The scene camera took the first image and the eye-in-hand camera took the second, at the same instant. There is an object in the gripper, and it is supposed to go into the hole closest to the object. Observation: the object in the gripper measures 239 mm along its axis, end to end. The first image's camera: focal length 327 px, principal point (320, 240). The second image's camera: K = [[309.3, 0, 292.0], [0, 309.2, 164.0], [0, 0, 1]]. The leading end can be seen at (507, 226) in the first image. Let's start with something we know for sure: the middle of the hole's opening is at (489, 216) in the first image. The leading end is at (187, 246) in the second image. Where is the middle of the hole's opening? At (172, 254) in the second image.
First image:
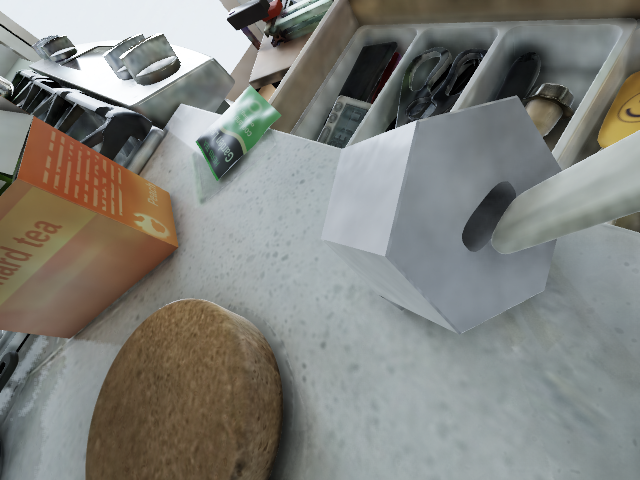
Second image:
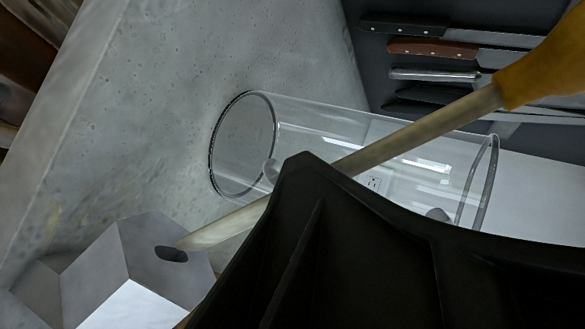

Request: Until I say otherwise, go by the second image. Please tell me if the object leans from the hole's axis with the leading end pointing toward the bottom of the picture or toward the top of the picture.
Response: Up

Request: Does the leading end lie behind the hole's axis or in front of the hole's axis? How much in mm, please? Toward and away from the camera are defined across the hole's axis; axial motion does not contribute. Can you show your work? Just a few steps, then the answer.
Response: The second image: leading end at (187, 246), hole at (172, 254)
The first image: leading end at (507, 226), hole at (489, 216)
Let g be the gap along the axis, d the offset away from the second image's camera, and s the offset downward in the second image
s ≈ 2.4 mm
In the second image it looks 7.5 mm out along the axis: 0.84 g + 0.55 d = 7.5
In the first image it looks 2.2 mm across the axis (down is positive): 1.0 d - 0.07 s = 2.2
Solving: g = 7.4 mm, d = 2.4 mm
So: 2.4 mm behind

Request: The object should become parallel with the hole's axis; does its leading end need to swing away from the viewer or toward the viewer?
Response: Toward

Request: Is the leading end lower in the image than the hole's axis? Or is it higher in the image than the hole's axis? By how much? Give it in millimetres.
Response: 2.4 mm lower
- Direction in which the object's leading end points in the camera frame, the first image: [-0.18, 0.27, 0.95]
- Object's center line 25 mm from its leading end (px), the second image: (219, 230)
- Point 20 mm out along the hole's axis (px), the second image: (199, 229)
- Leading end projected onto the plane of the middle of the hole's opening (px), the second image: (177, 255)
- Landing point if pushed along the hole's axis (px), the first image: (481, 224)

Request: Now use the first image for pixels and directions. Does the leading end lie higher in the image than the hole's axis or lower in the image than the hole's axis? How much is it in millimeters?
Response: 2.2 mm lower

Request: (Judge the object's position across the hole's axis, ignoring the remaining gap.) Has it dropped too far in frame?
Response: Yes
